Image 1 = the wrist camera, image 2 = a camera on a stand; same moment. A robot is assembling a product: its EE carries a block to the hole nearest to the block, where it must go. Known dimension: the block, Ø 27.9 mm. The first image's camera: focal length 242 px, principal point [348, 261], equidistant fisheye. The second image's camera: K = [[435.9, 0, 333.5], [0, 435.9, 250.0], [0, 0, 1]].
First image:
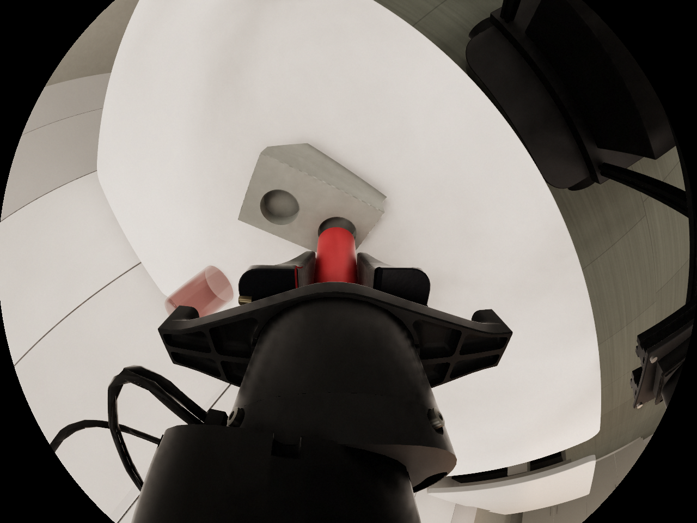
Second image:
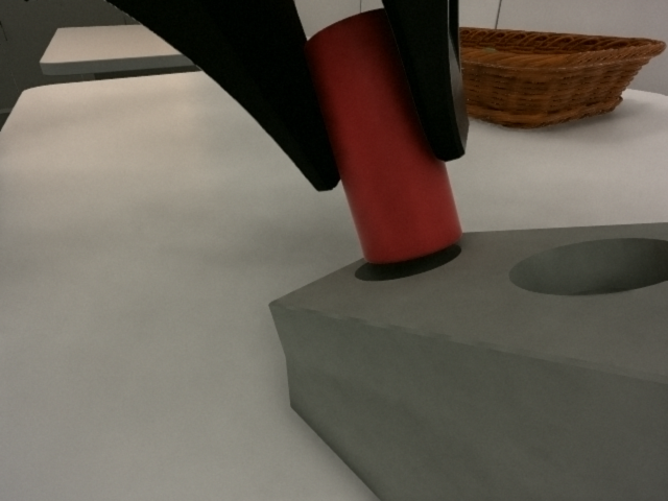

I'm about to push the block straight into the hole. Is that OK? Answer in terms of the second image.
Not yet. Move the block 2.5 mm left and 6.1 mm to the near side. Then slide it straight in.
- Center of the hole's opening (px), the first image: [337, 233]
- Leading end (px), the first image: [336, 242]
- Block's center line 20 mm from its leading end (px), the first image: [336, 259]
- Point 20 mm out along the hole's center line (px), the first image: [336, 250]
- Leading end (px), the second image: [412, 246]
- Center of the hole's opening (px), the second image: [406, 260]
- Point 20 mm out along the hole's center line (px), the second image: [387, 188]
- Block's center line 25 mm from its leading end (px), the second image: [388, 159]
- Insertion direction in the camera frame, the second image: [0.28, 0.94, 0.19]
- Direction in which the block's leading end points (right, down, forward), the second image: [0.29, 0.94, 0.19]
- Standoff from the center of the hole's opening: 2.0 mm
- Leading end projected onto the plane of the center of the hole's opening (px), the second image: [414, 253]
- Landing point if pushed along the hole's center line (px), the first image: [336, 240]
